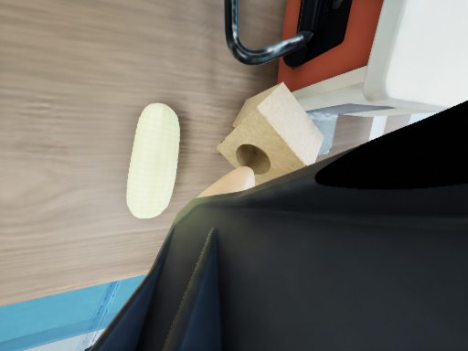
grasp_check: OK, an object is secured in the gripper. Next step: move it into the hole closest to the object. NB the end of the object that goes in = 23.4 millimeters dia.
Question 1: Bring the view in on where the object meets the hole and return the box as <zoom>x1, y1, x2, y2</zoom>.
<zoom>210, 110, 310, 210</zoom>
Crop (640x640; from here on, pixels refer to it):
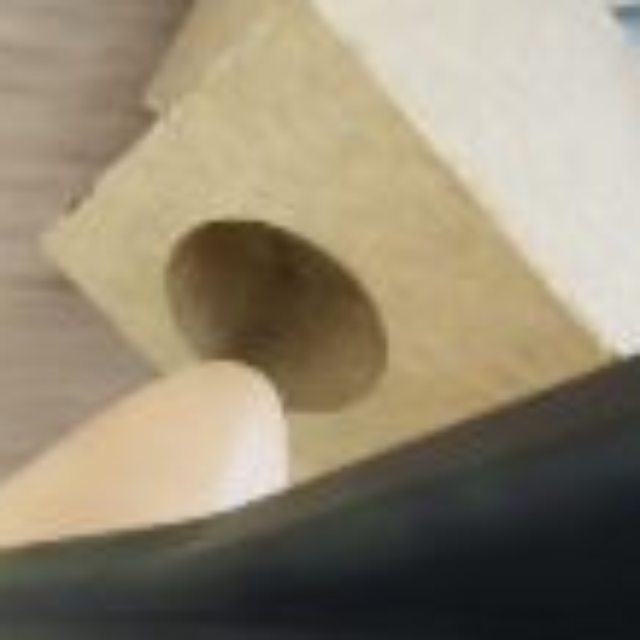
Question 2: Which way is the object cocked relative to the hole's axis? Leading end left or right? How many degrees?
4.3° left
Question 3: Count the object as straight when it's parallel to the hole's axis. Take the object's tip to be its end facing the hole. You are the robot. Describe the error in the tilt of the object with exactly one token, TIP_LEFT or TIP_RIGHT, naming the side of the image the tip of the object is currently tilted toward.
TIP_LEFT
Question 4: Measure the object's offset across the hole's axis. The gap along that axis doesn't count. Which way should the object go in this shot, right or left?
It should go left.
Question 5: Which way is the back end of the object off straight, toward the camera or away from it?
Away from the camera, by 8.8°.
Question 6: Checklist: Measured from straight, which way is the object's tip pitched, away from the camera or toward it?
The tip is pitched 8.8° toward the camera.
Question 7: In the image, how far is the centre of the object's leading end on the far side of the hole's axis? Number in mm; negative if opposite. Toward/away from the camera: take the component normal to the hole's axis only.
-5.3
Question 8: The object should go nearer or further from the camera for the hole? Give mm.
Further, 5.3 mm.
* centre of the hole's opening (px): (270, 323)
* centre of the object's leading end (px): (248, 374)
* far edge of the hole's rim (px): (226, 384)
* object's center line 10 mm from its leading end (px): (195, 462)
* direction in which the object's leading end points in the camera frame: [0.49, -0.77, 0.41]
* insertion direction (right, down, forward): [0.51, -0.66, 0.54]
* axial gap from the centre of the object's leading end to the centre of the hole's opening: 11.1 mm
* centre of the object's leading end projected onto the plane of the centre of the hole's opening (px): (302, 300)
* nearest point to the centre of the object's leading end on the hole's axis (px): (216, 395)
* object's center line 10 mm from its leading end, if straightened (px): (193, 450)
